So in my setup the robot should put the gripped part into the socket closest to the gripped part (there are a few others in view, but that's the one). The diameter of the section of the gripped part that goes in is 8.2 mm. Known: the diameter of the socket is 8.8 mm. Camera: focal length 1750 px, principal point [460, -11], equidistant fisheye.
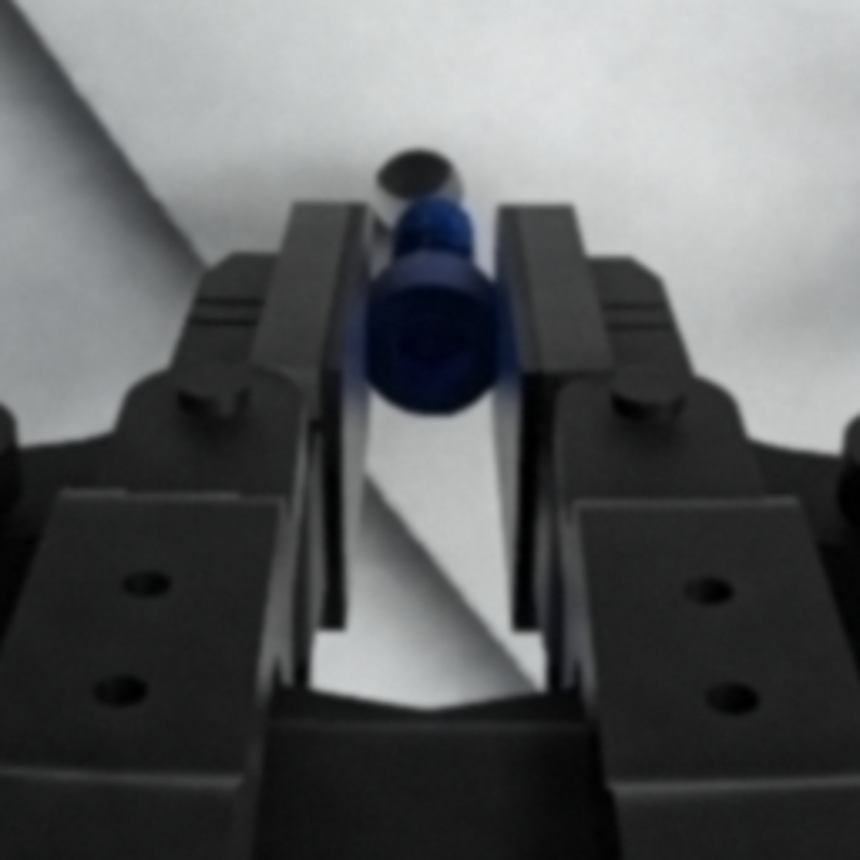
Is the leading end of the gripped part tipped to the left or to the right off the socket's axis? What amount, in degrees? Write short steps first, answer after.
Leading end at [434, 235]
20 mm back along its center line: [432, 313]
If it were straight, that would be at [446, 296]
The difference has a component of 16.9 px to the left
At about 11.17 px/mm, that's 16.9 / 11.17 = 1.5 mm
Its back end leans asin(1.5 / 20) = 4° that way, so its leading end points to the right
Answer: Right, 4°
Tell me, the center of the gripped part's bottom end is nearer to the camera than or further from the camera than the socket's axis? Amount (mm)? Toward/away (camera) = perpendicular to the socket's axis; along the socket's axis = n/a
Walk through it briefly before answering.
Leading end at [434, 235], socket at [417, 193]
Gap along the axis ≈ 3.2 mm
Pushed straight in, it lands at [432, 226]
Its miss has a component of 35.8 px further from the camera
Scale that way ≈ 9.43 px/mm
Offset = 35.8 / 9.43 = 3.8 mm
Answer: Further, 3.8 mm
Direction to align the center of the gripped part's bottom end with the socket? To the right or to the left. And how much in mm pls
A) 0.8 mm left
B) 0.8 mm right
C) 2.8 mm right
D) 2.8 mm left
A
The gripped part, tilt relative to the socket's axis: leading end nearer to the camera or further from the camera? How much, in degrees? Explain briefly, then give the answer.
Leading end at [434, 235]
20 mm back along its center line: [432, 313]
If it were straight, that would be at [446, 296]
The difference has a component of 14.3 px further from the camera
At about 10.54 px/mm, that's 14.3 / 10.54 = 1.4 mm
Its back end leans asin(1.4 / 20) = 4° that way, so its leading end points nearer to the camera
Answer: Nearer, 4°
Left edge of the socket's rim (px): [373, 201]
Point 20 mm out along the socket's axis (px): [427, 248]
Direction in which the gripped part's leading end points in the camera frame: [-0.01, -0.22, 0.98]
